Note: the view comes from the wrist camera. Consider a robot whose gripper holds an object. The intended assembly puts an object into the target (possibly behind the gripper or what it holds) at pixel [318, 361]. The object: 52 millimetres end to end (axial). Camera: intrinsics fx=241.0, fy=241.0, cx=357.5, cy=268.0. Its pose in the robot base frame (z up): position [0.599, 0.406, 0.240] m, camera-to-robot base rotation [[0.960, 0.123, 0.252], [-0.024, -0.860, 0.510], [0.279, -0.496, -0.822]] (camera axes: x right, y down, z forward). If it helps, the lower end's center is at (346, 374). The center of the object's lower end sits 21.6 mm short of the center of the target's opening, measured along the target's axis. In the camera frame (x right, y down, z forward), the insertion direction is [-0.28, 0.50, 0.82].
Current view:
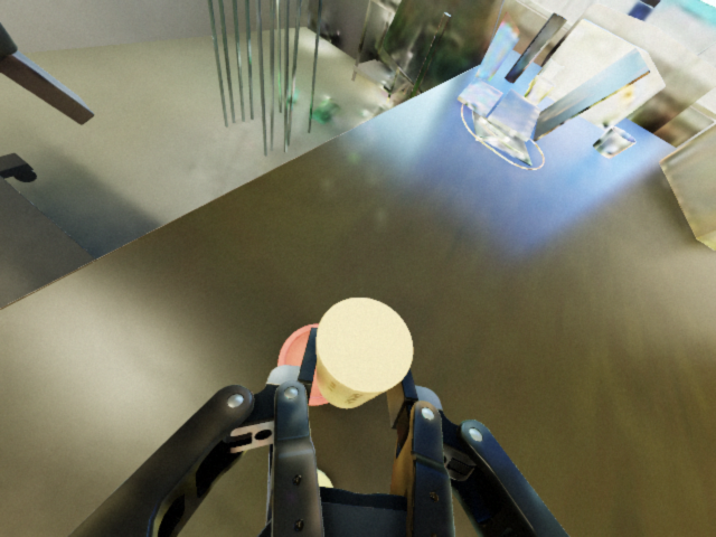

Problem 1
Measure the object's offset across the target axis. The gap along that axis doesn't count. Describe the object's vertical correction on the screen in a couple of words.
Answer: Move it up
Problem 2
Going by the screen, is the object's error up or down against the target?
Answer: The error is down on the screen.
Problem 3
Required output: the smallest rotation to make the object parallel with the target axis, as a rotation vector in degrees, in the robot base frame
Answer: [10, 3, 0]
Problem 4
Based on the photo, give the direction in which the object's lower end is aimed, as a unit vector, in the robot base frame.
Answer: [0.06, -0.17, -0.98]
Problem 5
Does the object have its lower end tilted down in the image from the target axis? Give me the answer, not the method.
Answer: Yes
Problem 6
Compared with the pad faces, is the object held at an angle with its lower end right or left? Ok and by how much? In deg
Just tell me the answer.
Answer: Left, 0.4 degrees
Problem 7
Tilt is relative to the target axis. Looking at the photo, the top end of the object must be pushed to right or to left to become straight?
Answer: right
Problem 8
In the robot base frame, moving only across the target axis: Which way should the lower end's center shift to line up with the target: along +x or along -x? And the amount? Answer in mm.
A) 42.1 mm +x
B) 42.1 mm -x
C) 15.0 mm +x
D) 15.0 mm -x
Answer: D
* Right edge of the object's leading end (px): (375, 375)
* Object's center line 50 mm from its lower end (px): (365, 340)
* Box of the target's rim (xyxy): [284, 329, 349, 397]
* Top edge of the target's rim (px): (320, 329)
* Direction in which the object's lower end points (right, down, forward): [-0.22, 0.64, 0.73]
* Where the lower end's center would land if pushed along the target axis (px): (338, 378)
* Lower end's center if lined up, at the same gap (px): (323, 355)
